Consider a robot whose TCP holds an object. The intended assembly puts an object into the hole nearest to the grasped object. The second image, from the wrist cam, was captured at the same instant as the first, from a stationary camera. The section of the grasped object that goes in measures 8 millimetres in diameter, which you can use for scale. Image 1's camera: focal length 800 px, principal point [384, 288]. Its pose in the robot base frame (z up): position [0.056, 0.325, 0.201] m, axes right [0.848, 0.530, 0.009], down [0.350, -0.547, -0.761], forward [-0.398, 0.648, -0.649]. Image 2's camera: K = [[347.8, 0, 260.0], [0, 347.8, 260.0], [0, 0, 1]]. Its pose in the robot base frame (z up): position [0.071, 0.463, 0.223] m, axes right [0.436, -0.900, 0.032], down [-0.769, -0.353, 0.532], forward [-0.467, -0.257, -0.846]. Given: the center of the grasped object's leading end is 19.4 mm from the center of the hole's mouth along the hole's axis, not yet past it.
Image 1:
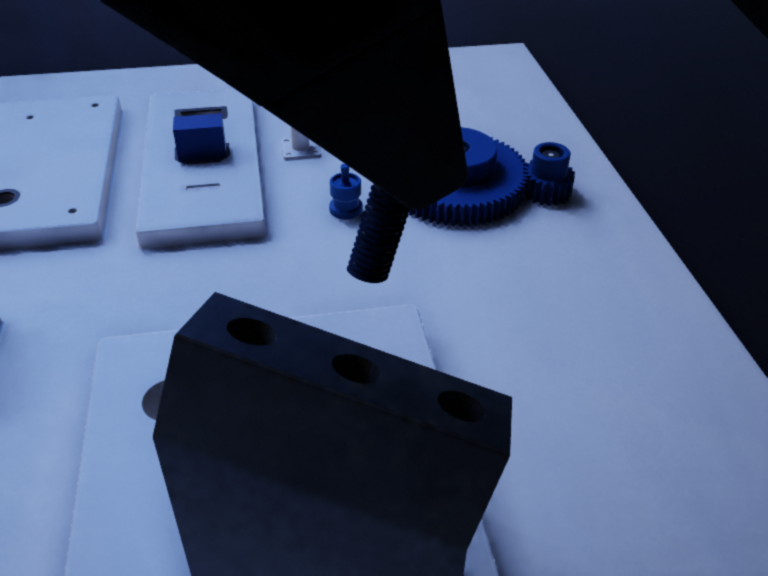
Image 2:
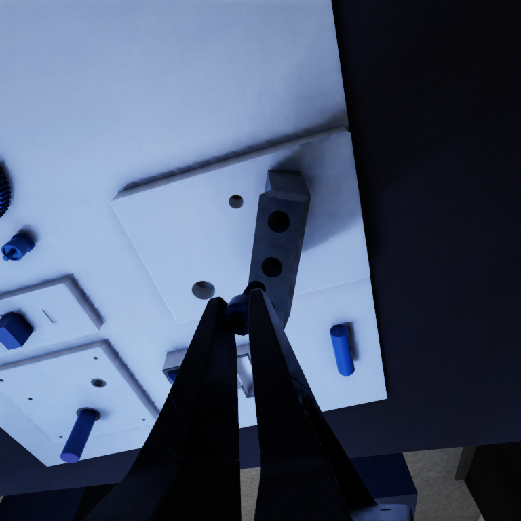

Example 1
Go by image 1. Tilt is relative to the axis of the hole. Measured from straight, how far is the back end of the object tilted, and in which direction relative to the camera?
3°, toward the camera

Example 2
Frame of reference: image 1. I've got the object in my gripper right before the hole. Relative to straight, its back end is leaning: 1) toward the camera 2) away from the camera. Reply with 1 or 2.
1

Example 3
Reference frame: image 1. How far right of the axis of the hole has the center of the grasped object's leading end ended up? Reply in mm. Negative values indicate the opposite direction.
-3.8

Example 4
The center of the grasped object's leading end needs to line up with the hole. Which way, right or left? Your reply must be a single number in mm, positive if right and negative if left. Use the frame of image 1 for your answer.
+3.8

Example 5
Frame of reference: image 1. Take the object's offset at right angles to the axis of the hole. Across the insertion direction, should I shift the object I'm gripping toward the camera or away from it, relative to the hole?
I should shift it toward the camera.

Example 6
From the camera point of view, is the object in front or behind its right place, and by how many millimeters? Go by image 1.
Behind, 1.9 mm
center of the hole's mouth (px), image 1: [356, 368]
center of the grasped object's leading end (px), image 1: [367, 273]
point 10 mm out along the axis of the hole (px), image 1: [370, 325]
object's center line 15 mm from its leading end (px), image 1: [389, 202]
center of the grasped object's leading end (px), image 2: [256, 289]
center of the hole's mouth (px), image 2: [271, 267]
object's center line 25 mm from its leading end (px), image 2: [241, 315]
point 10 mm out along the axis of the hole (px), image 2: [266, 274]
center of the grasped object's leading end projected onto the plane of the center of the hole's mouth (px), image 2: [267, 274]
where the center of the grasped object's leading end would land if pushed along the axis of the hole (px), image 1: [339, 357]

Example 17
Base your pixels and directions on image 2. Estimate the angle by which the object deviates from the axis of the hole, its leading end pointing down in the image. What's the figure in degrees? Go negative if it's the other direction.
-1

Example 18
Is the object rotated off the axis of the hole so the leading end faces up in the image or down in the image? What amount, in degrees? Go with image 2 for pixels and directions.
up, 1°
